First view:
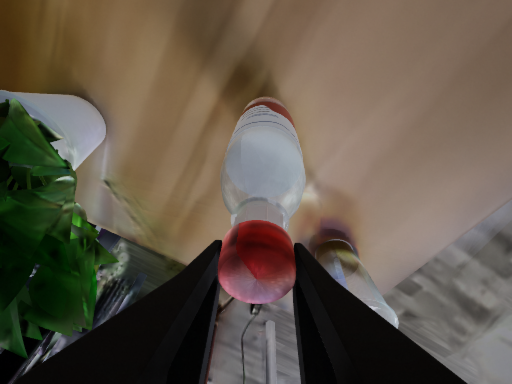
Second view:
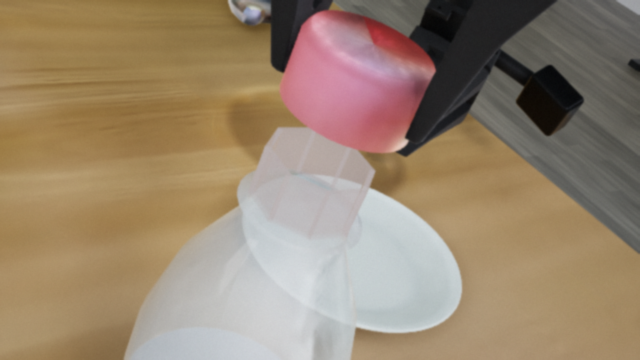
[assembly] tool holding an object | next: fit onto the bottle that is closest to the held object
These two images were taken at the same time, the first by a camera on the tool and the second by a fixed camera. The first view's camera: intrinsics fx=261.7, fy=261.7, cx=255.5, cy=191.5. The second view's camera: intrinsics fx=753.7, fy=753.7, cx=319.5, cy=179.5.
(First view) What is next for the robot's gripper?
Shift the object 5 mm to the far side. Then push it straight on.
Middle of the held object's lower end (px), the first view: (257, 249)
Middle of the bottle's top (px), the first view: (258, 240)
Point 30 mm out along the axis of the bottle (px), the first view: (255, 290)
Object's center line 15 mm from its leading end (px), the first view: (257, 275)
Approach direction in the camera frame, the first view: [0.05, -0.50, 0.86]
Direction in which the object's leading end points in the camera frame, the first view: [0.03, -0.50, 0.87]
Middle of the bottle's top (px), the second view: (321, 158)
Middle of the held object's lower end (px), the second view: (345, 109)
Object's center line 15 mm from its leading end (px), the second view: (371, 52)
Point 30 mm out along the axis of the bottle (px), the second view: (369, 44)
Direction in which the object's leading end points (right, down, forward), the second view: [-0.35, 0.78, 0.52]
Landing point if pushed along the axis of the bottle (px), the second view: (327, 150)
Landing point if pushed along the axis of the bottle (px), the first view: (258, 232)
